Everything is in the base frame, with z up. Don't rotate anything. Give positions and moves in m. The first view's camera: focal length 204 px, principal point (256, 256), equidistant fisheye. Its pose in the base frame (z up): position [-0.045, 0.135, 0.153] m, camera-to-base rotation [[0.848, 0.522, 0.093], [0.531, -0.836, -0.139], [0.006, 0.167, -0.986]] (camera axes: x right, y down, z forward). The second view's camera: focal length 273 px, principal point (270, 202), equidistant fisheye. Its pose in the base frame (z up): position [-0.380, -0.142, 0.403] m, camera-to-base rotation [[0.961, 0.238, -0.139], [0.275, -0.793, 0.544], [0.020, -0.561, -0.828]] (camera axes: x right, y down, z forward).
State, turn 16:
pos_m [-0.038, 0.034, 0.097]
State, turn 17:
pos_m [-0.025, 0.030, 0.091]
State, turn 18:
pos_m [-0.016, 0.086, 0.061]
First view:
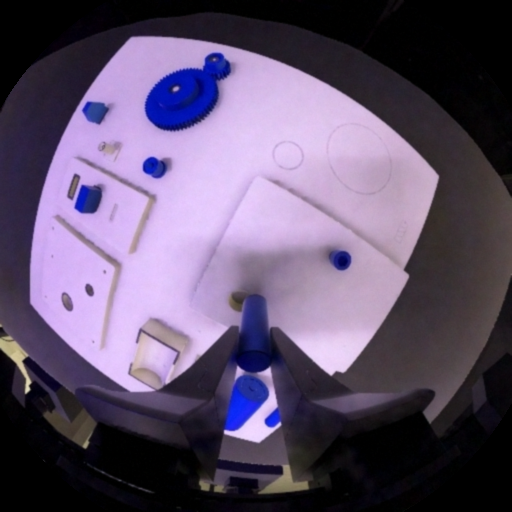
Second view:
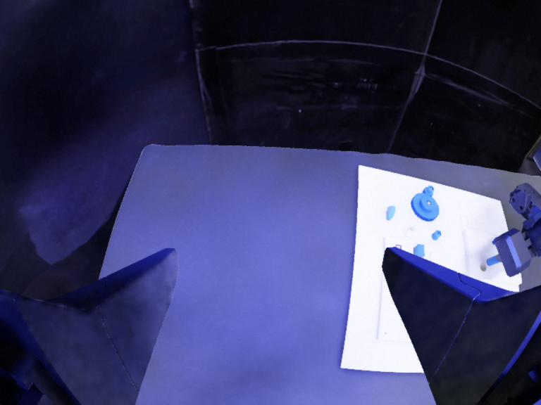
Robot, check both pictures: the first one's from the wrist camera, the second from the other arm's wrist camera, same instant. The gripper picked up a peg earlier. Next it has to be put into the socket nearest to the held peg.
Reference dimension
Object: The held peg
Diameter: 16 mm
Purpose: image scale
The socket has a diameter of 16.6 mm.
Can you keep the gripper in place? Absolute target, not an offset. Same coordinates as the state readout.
[-0.016, 0.086, 0.061]

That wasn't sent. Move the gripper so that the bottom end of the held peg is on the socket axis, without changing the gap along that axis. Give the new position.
[-0.024, 0.079, 0.061]
